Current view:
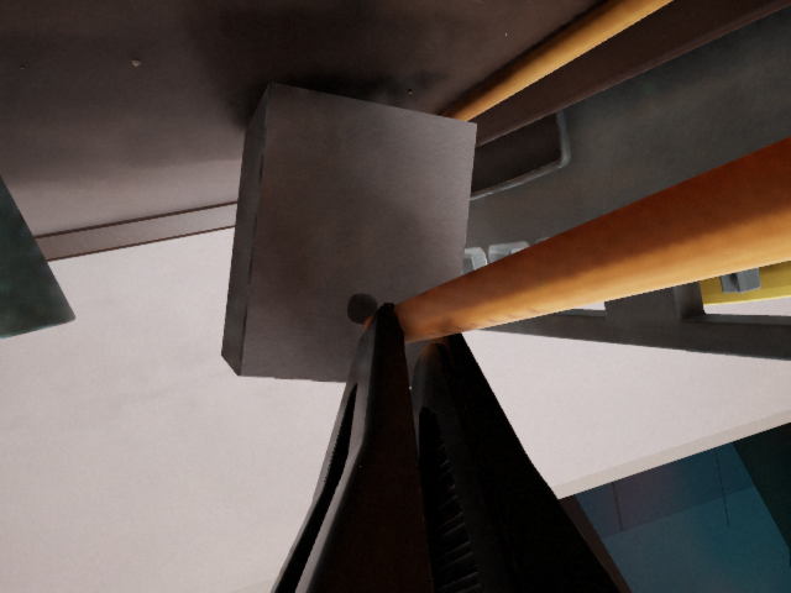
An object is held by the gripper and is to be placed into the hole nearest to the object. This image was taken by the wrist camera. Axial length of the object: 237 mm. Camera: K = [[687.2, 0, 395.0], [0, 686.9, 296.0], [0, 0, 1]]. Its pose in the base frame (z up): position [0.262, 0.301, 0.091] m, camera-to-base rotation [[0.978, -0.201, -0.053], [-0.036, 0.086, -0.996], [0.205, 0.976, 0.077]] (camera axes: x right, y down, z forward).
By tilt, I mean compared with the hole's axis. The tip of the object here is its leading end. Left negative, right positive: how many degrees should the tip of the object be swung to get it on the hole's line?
-2°

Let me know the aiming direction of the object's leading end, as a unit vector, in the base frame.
[-0.35, -0.93, 0.14]

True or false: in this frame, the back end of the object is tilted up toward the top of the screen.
True

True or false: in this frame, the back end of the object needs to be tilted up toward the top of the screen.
False

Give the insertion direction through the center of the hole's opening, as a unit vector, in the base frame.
[-0.36, -0.93, 0.00]

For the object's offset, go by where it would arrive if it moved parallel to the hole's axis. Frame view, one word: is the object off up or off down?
down

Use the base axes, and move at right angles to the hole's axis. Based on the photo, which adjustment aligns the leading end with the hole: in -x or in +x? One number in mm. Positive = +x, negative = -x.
+6.0

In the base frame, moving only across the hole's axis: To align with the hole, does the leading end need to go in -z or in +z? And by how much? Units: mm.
2.8 mm -z

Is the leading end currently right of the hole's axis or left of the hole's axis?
left

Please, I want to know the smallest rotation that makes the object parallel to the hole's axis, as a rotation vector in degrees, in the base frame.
[8, -3, 0]

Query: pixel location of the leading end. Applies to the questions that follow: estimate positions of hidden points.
(377, 332)

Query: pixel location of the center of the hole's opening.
(362, 308)

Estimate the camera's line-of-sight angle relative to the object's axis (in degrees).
15

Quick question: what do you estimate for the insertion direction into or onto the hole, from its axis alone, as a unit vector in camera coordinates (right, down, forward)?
[-0.31, -0.01, 0.95]

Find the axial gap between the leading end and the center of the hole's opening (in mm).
32.3

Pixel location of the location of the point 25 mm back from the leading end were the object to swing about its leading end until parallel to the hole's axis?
(417, 340)
